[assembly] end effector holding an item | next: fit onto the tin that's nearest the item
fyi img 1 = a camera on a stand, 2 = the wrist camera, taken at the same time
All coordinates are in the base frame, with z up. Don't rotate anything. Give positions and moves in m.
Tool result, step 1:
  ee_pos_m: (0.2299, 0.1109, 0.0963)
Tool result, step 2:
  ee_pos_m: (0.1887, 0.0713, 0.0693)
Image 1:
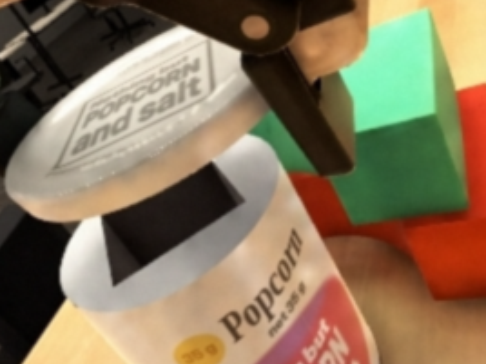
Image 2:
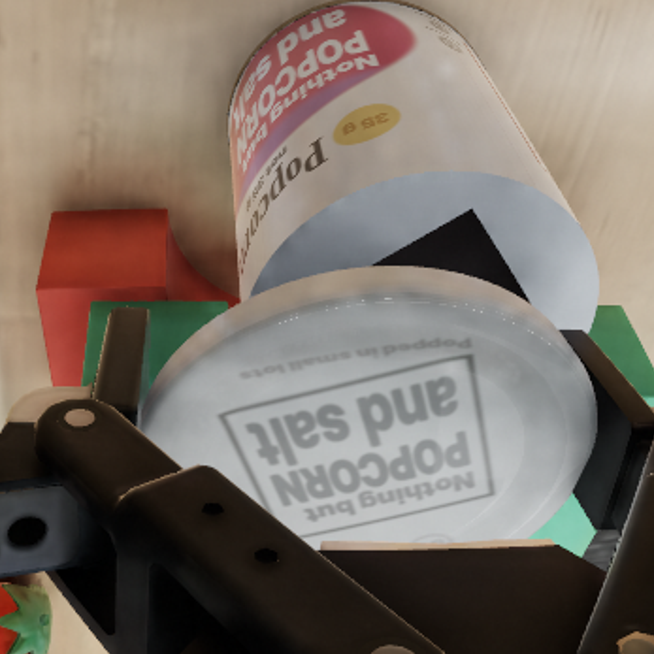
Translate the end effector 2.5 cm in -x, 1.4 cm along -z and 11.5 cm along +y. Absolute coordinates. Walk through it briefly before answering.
Now at (0.1887, 0.0713, 0.0693)
Move by (-0.0250, 0.1150, -0.0140)
x: 0.1887 - 0.0250 = 0.1637
y: 0.0713 + 0.1150 = 0.1863
z: 0.0693 - 0.0140 = 0.0553
=> (0.1637, 0.1863, 0.0553)
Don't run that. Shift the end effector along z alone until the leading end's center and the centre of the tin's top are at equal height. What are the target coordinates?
(0.1887, 0.0713, 0.0383)
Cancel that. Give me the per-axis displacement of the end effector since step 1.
(-0.0412, -0.0396, -0.0270)
